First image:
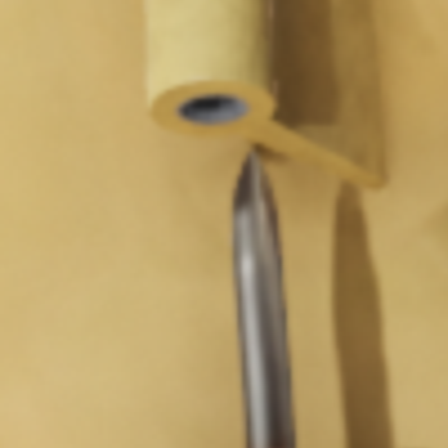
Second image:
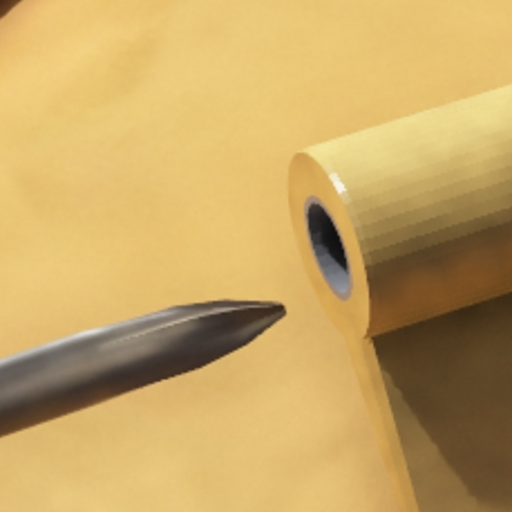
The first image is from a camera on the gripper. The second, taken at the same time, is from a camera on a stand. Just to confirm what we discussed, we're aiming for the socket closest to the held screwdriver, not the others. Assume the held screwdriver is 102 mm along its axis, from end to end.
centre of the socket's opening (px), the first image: [212, 109]
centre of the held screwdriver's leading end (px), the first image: [253, 152]
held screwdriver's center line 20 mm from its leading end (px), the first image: [259, 308]
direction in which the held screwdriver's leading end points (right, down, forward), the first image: [-0.06, -0.94, 0.35]
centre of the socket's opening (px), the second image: [327, 246]
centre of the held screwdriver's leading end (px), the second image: [283, 308]
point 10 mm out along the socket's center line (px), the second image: [210, 283]
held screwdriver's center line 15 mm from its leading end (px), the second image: [103, 363]
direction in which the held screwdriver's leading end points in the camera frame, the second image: [0.94, -0.26, 0.23]
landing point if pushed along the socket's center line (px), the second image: [353, 285]
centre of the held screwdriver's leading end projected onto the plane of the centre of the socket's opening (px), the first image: [250, 108]
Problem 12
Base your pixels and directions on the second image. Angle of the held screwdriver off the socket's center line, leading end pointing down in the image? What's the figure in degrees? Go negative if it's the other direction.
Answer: 1
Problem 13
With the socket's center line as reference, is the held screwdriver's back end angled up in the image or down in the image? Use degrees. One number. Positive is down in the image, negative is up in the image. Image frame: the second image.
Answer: -1
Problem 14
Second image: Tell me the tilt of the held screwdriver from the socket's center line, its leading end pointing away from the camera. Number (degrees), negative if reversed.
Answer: 0
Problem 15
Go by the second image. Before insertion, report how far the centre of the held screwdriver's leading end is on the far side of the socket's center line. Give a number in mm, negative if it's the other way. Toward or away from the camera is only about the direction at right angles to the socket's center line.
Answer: -3
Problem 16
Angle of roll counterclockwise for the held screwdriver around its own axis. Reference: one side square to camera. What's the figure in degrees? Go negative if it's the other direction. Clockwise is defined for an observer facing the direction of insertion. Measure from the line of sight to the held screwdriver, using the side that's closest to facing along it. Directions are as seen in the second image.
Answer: -19
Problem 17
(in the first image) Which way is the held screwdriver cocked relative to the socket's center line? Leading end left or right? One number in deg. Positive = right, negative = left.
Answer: 0
